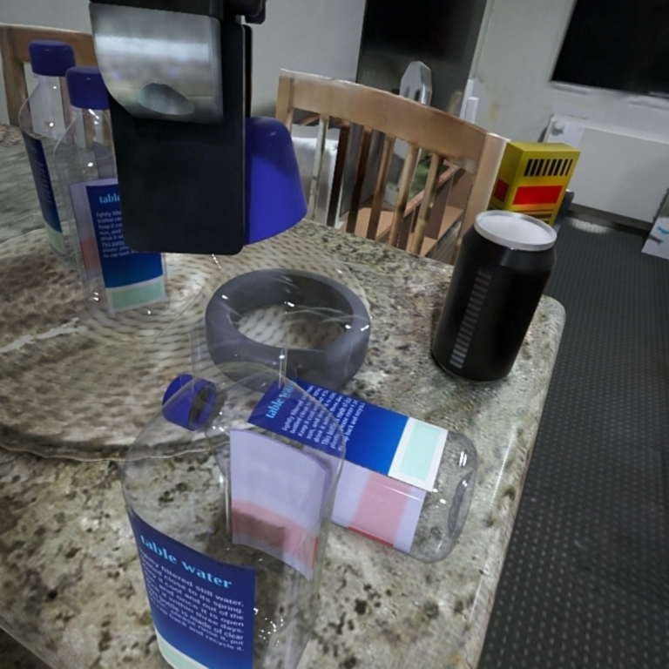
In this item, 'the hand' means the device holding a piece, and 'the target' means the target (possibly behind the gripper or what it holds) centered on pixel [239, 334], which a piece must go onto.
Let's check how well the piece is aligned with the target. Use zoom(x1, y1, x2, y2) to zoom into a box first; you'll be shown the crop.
zoom(70, 100, 370, 400)
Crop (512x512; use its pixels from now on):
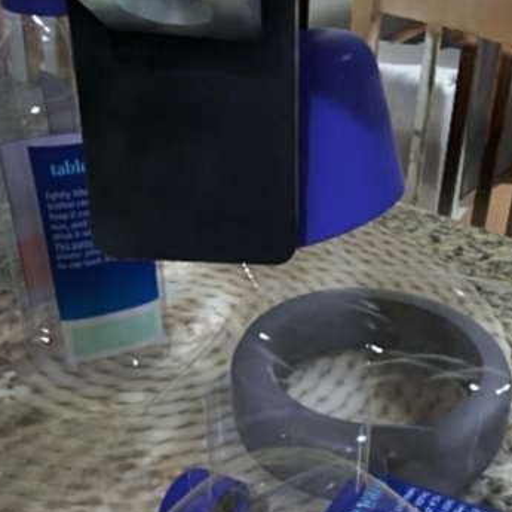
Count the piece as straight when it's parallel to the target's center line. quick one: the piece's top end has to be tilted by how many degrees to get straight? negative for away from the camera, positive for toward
+8°
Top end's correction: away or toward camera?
toward
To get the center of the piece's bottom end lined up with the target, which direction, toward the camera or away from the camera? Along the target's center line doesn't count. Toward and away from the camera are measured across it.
Away
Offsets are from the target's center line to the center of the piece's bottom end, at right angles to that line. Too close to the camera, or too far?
Too close.
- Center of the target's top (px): [289, 399]
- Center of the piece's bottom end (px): [289, 212]
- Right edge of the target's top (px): [372, 399]
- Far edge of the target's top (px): [289, 353]
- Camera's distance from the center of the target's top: 13.4 cm
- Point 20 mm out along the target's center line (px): [288, 284]
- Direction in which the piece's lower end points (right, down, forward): [0.18, 0.84, 0.51]
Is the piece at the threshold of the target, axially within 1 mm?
No
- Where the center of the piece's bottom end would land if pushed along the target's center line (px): [290, 405]
